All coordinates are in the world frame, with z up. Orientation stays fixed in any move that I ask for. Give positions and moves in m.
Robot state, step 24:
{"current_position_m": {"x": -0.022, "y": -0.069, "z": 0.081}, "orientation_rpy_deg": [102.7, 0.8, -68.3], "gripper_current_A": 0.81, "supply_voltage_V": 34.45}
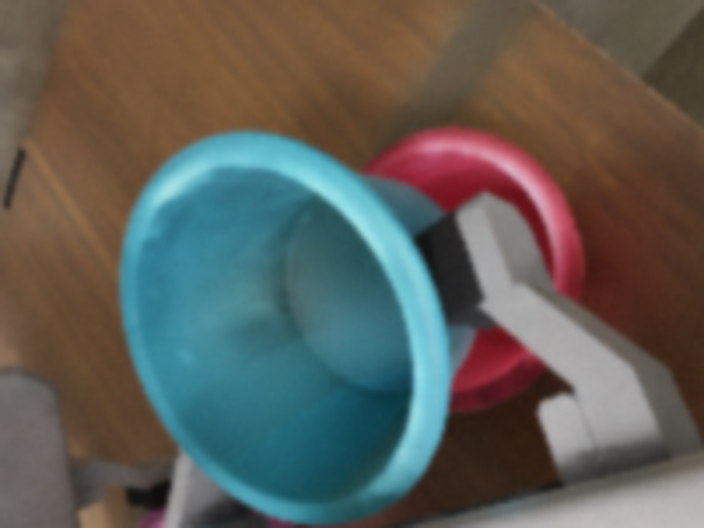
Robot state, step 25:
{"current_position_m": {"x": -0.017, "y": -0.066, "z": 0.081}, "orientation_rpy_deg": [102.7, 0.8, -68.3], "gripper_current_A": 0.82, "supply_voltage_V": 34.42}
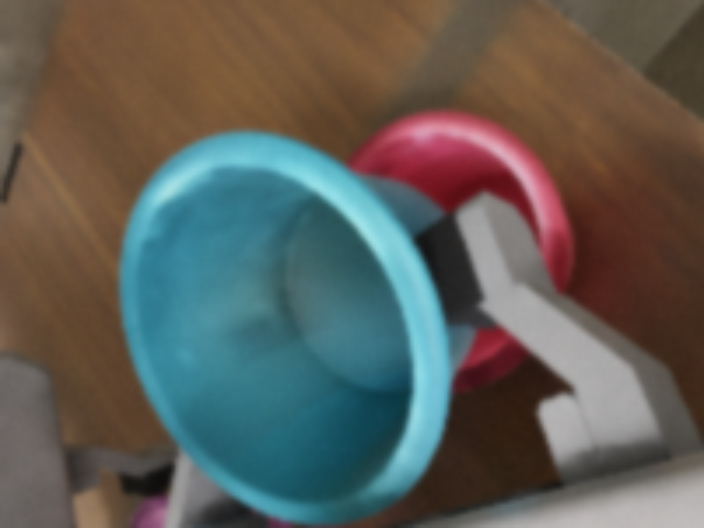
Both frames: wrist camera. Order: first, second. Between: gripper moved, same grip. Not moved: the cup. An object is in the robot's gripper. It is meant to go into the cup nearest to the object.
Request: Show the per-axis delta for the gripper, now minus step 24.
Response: {"x": 0.005, "y": 0.003, "z": 0.000}
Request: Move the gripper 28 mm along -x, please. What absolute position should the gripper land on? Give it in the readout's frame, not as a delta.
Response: {"x": -0.045, "y": -0.066, "z": 0.081}
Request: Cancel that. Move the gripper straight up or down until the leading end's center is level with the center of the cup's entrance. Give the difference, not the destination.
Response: {"x": 0.000, "y": 0.000, "z": -0.006}
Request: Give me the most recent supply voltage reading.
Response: 34.42 V
